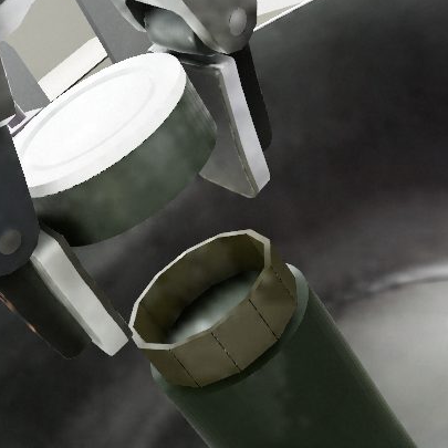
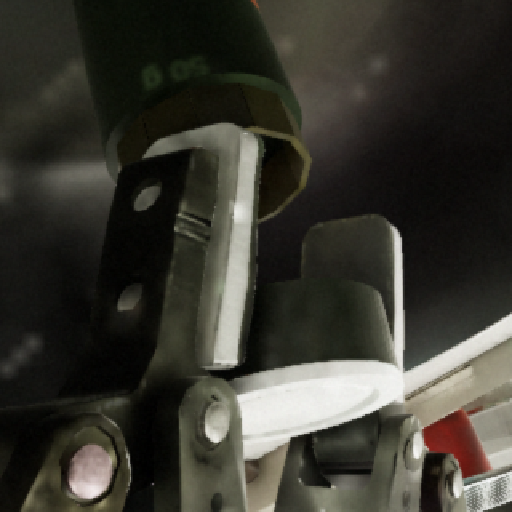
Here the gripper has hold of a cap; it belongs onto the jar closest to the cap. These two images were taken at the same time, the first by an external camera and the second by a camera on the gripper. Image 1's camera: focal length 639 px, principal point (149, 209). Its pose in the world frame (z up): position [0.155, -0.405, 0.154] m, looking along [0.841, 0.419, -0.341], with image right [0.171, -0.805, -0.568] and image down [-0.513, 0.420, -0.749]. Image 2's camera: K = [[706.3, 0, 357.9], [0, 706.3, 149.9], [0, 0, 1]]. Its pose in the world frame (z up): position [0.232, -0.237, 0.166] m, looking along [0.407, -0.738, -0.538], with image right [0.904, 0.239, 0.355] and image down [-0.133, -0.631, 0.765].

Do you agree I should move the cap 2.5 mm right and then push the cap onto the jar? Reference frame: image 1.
Not yet. That move goes the wrong way. Swing the cap's rear end 7.9 degrees away from the camera, pivoting on its leading end. Move the cap 2.5 mm left. Then guide it straight on.
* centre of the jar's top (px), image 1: (196, 285)
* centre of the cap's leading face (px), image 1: (127, 174)
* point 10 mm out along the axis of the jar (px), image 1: (170, 251)
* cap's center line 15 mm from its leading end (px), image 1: (85, 114)
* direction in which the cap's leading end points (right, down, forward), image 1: [0.52, 0.72, 0.47]
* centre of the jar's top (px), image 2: (223, 190)
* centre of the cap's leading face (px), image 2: (270, 328)
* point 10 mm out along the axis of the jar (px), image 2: (236, 233)
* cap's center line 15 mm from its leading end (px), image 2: (286, 416)
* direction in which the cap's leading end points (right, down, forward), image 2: [-0.23, -0.82, 0.52]
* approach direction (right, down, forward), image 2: [-0.35, -0.76, 0.54]
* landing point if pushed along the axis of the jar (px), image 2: (228, 195)
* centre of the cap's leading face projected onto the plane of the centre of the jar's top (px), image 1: (205, 278)
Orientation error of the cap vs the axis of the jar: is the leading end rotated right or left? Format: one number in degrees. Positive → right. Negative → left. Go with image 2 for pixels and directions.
+7.5
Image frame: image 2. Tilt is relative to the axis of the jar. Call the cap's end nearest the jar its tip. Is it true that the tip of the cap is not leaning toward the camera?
No
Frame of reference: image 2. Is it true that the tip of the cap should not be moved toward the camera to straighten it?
Yes
